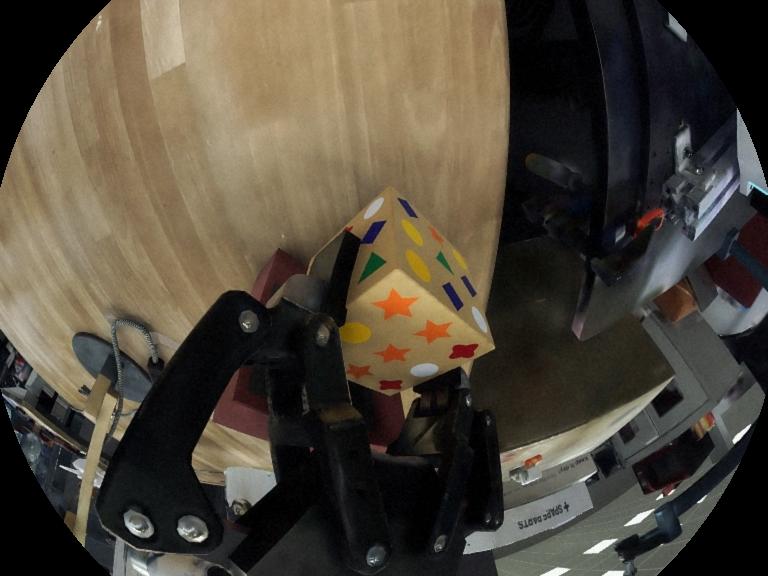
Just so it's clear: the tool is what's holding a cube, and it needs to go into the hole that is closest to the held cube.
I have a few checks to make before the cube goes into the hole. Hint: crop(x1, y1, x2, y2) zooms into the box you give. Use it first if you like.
crop(180, 180, 490, 490)
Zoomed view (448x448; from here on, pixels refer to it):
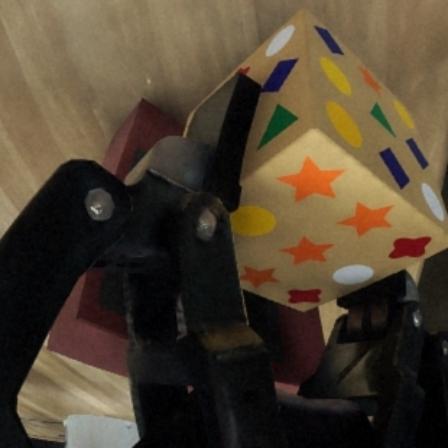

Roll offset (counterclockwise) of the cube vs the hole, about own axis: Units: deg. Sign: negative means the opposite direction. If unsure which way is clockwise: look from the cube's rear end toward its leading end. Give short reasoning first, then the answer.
Across its leading end, its midline runs from x=171, y=171 to x=301, y=245
Matched to the hole, that would run from x=171, y=171 to x=301, y=244
So it's rolled about 1° clockwise
Final answer: -1

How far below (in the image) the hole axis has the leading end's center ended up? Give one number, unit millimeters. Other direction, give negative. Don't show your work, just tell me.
-3.1

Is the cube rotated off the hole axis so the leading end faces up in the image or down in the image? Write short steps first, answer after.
Leading end at x=242, y=212
50 mm back along its center line: x=362, y=130
If it were straight, that would be at x=358, y=116
The difference has a component of 13.3 px down in the image
At about 3.6 px/mm, that's 13.3 / 3.6 = 3.7 mm
Its rear end leans asin(3.7 / 50) = 4° that way, so its leading end points up in the image
Final answer: Up

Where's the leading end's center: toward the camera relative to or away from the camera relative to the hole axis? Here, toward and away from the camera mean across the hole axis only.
Away

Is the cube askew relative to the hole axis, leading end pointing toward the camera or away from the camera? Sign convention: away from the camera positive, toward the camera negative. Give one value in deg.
7

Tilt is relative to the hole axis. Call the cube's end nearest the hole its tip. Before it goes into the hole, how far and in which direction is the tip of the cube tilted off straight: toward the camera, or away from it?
7° away from the camera

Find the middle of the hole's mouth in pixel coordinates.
x=204, y=254

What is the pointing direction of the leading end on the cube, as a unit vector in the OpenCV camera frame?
[-0.71, 0.51, 0.48]

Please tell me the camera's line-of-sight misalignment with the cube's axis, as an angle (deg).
51

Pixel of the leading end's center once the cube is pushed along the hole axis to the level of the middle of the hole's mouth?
x=205, y=243

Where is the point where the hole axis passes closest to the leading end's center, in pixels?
x=243, y=224
